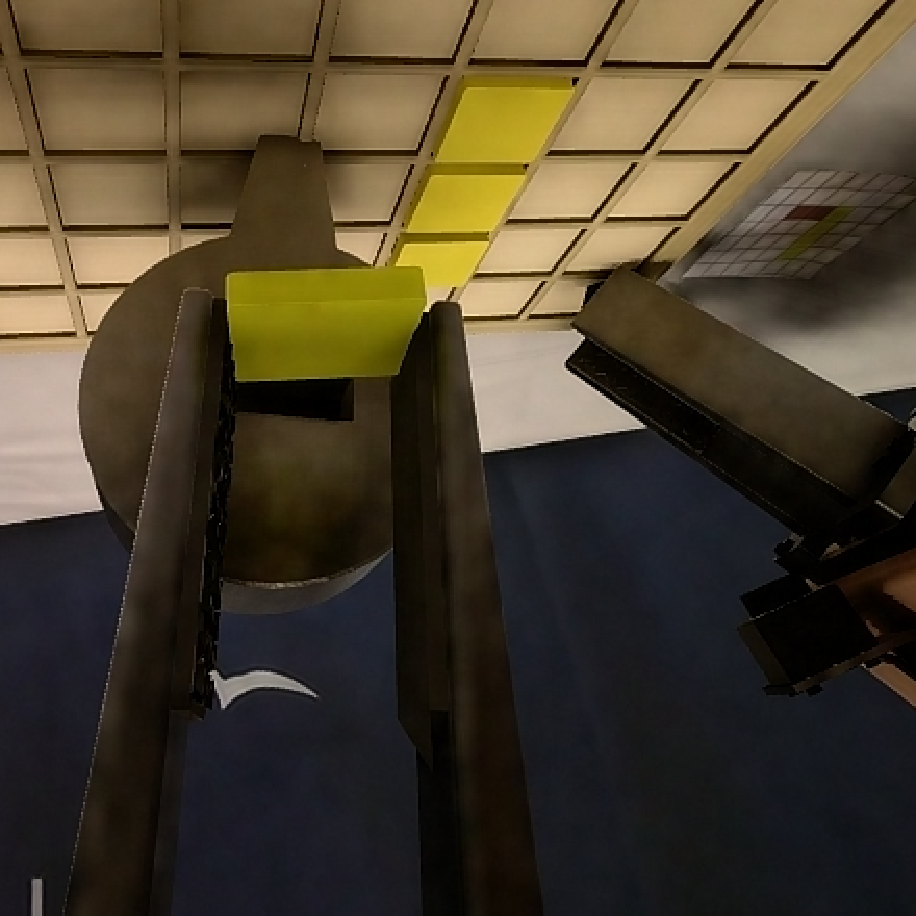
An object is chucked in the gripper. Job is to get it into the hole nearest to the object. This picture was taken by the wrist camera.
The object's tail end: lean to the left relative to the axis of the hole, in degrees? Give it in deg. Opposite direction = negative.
5

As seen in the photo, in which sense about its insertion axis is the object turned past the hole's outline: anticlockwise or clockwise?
anticlockwise

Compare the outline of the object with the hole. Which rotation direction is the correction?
Clockwise

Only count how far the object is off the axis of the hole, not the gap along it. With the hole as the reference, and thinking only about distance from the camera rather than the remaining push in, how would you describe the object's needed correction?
Further from the camera

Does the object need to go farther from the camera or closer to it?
Farther from the camera, by 7 mm.

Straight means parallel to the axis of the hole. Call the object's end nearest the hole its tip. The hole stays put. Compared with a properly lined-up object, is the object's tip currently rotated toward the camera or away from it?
The tip is rotated 3° away from the camera.

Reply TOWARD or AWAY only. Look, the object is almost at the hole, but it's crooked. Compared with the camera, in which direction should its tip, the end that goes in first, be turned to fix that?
TOWARD

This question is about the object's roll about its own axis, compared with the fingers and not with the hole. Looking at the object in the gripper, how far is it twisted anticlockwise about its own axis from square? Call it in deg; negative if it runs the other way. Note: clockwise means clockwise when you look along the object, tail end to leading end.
6
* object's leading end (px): (316, 364)
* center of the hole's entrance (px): (273, 388)
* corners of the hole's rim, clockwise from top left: (195, 355), (354, 371), (353, 421), (189, 407)
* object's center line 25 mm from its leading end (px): (327, 285)
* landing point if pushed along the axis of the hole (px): (293, 430)
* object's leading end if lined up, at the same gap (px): (292, 316)
